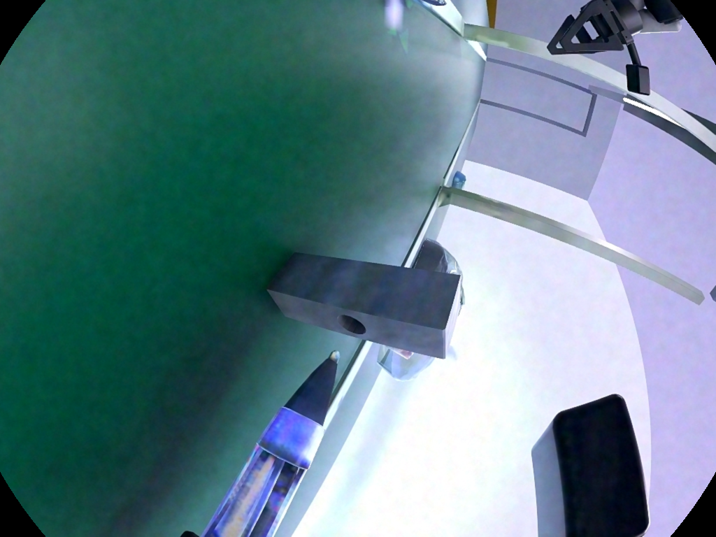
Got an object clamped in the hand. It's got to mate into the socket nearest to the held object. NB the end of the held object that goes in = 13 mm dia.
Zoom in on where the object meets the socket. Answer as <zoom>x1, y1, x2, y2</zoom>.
<zoom>260, 280, 430, 450</zoom>
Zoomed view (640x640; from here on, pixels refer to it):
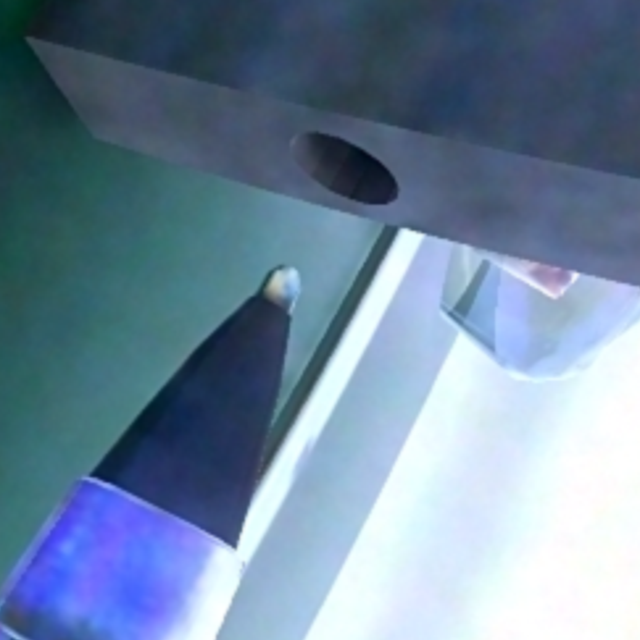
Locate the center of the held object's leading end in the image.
(289, 270)
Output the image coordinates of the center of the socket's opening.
(343, 169)
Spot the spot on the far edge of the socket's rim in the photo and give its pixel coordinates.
(331, 191)
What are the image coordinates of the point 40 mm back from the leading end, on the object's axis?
(129, 576)
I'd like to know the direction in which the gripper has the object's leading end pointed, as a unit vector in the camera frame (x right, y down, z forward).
[0.39, -0.69, 0.61]
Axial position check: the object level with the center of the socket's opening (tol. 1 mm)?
No
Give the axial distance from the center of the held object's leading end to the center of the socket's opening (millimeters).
13.6 mm
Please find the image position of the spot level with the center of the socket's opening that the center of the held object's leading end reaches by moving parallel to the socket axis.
(340, 178)
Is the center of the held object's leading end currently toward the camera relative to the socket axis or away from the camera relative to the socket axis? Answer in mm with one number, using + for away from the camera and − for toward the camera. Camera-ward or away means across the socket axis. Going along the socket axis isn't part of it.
2.6
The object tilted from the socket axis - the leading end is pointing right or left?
Left
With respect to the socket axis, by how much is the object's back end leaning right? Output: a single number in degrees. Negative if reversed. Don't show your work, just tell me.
1.7
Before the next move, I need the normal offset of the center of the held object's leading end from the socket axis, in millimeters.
2.7 mm
